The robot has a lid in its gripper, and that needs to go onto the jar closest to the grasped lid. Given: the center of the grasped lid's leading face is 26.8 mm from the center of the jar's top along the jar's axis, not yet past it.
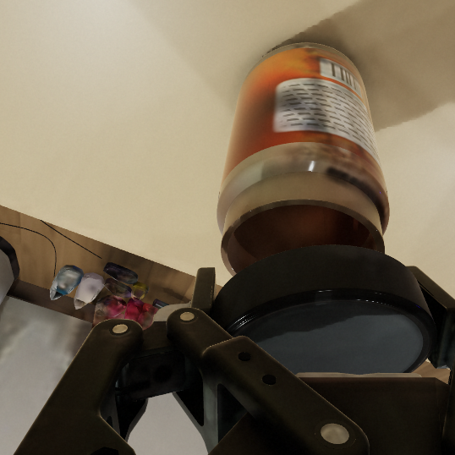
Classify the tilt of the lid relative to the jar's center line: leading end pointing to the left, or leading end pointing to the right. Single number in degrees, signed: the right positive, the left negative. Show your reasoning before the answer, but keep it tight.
Leading end at [312, 314]
10 mm back along its center line: [317, 338]
If it were straight, that would be at [313, 338]
The difference has a component of 4.1 px to the right
At about 2.94 px/mm, that's 4.1 / 2.94 = 1.4 mm
Its rear end leans asin(1.4 / 10) = 8° that way, so its leading end points to the left
So: -8
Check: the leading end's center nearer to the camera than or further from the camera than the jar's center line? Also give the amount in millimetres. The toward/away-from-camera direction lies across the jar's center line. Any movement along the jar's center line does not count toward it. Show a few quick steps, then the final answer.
Leading end at [312, 314], jar at [299, 257]
Gap along the axis ≈ 26.8 mm
Pushed straight on, it lands at [311, 257]
Its miss has a component of 0.7 px nearer to the camera
Scale that way ≈ 1.53 px/mm
Offset = 0.7 / 1.53 = 0.5 mm
So: nearer, 0.5 mm
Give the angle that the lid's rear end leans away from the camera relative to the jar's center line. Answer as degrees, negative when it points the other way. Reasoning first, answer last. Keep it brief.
If it were straight, the lid would be seen about 59° from end-on
It's seen about 57° from end-on
Its rear end leans 59 - 57 = 2° nearer to the camera, so its leading end points further from the camera
So: -2
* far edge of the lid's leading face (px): [312, 362]
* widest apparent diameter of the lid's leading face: 209 px
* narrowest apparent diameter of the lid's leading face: 116 px
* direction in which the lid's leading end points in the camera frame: [0.00, -0.71, 0.71]
